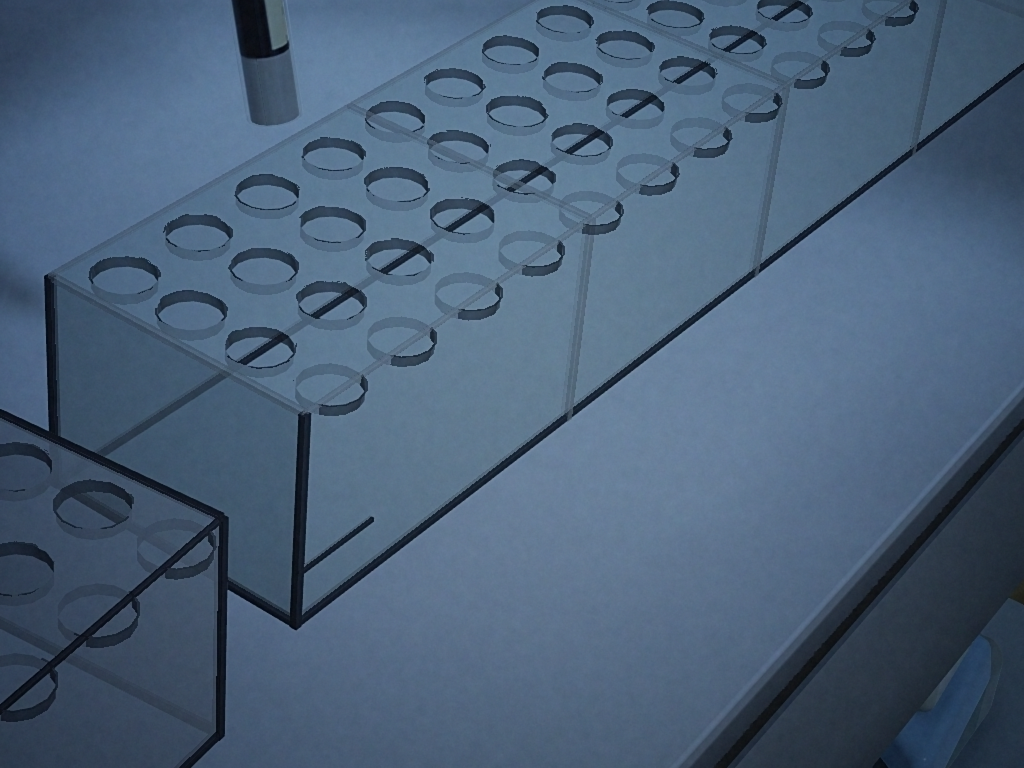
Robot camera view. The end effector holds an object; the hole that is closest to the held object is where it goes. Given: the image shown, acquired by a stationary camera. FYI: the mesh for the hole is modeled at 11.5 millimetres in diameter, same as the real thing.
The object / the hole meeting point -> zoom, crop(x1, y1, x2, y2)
crop(30, 0, 500, 470)
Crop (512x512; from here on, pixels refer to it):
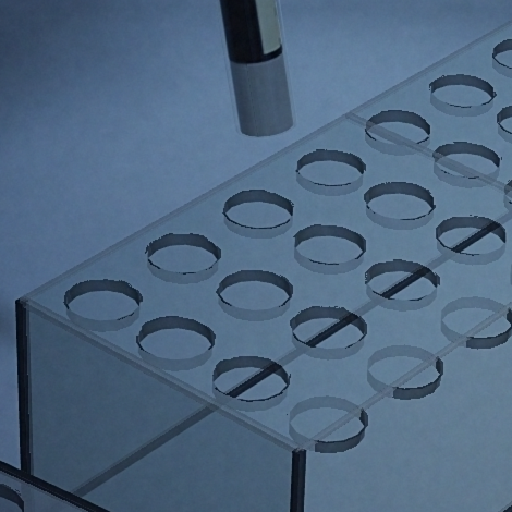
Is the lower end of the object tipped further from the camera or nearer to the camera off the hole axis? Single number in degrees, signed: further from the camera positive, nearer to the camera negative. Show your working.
If it were straight, the object would be seen about 59° from end-on
It's seen about 68° from end-on
Its top leans 68 - 59 = 9° further from the camera, so its lower end points nearer to the camera
Final answer: -9
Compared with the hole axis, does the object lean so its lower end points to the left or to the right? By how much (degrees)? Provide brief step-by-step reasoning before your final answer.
Lower end at (266, 125)
10 mm back along its center line: (257, 64)
If it were straight, that would be at (268, 68)
The difference has a component of 10.8 px to the left
At about 6.66 px/mm, that's 10.8 / 6.66 = 1.6 mm
Its top leans asin(1.6 / 10) = 9° that way, so its lower end points to the right
Final answer: right, 9°
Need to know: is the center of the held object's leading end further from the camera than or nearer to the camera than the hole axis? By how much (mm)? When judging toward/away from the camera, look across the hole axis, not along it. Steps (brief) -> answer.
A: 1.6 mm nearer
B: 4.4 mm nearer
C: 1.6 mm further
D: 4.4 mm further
Lower end at (266, 125), hole at (254, 290)
Gap along the axis ≈ 33.6 mm
Pushed straight in, it lands at (263, 306)
Its miss has a component of 15.6 px nearer to the camera
Scale that way ≈ 3.55 px/mm
Offset = 15.6 / 3.55 = 4.4 mm
Final answer: B
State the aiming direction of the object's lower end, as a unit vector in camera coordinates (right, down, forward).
[0.10, 0.87, 0.48]
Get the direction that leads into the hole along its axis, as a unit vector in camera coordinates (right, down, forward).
[-0.07, 0.80, 0.60]
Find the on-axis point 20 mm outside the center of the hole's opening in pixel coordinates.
(256, 185)
